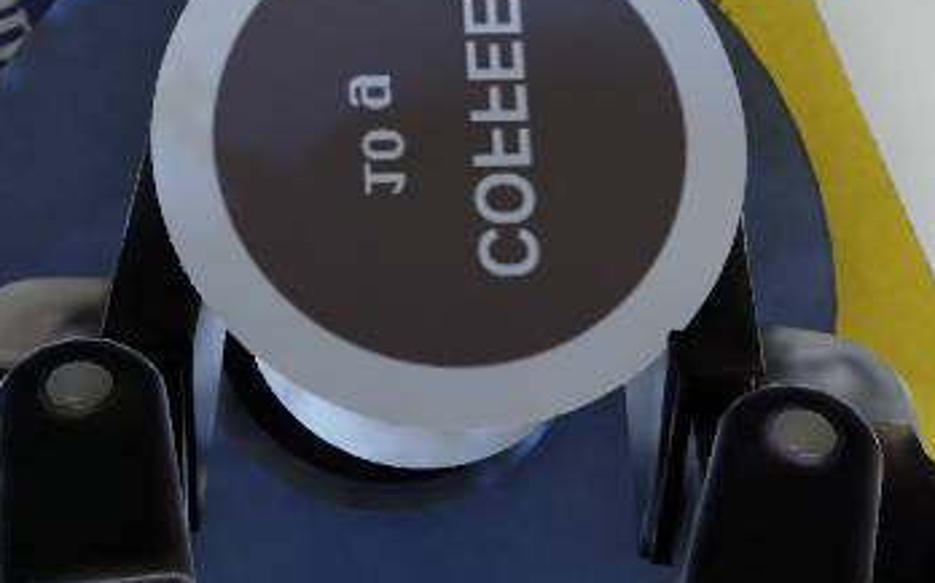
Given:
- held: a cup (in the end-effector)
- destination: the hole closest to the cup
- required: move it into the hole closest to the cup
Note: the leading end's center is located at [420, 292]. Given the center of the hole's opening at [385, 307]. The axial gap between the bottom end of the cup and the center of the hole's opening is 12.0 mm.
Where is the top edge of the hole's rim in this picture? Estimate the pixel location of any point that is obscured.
[385, 105]
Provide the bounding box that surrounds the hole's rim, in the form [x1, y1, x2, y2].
[184, 105, 585, 510]
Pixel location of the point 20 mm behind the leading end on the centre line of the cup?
[431, 234]
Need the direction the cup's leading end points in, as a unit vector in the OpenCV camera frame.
[-0.05, 0.31, 0.95]
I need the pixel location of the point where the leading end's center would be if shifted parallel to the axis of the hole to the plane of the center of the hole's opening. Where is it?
[420, 292]
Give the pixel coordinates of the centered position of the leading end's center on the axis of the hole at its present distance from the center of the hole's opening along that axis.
[383, 308]
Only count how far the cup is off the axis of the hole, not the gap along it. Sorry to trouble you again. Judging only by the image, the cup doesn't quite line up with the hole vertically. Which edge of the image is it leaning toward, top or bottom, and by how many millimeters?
Top, 1.7 mm
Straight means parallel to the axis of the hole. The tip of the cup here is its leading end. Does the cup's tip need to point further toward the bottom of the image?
No
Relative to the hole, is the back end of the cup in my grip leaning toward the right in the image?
Yes
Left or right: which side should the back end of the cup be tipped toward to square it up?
Left
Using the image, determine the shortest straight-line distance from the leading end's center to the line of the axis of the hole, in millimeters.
4.2 mm
